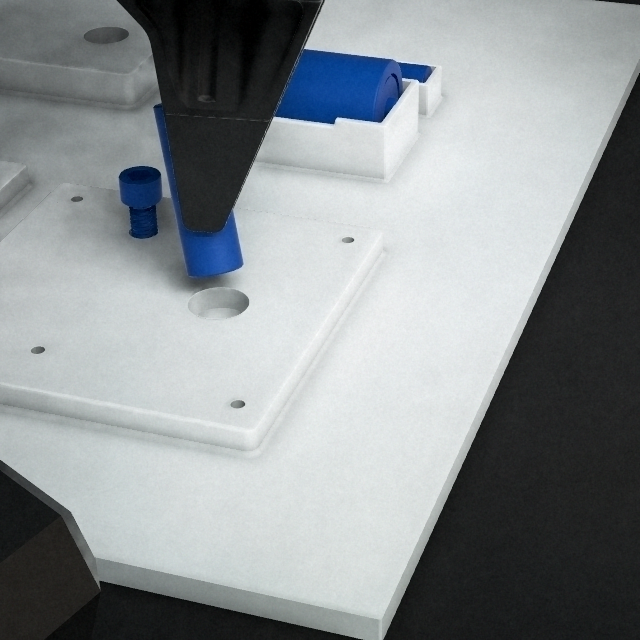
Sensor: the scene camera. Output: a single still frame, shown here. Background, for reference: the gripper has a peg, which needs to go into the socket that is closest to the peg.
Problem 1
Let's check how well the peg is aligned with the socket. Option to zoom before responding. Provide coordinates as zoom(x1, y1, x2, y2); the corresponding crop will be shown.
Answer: zoom(150, 210, 290, 350)
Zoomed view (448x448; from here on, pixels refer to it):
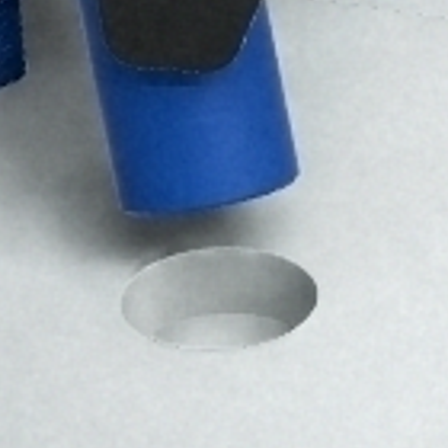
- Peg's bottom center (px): (211, 194)
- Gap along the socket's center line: 7.9 mm
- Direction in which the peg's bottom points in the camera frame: [0.18, 0.96, 0.20]
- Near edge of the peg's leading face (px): (207, 210)
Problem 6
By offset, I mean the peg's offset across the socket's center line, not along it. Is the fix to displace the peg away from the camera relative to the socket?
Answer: No
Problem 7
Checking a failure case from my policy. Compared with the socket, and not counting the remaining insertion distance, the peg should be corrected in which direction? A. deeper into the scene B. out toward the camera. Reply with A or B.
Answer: B
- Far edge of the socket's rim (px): (215, 247)
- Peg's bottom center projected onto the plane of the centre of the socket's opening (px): (215, 271)
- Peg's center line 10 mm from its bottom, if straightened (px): (204, 95)
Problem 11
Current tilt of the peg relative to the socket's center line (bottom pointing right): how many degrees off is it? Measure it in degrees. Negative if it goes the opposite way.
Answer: 7.7
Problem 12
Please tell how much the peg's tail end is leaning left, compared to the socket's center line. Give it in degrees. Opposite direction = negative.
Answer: 7.7
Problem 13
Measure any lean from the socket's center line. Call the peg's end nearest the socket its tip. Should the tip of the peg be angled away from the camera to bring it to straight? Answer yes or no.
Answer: yes
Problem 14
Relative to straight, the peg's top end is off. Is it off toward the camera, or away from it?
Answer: away
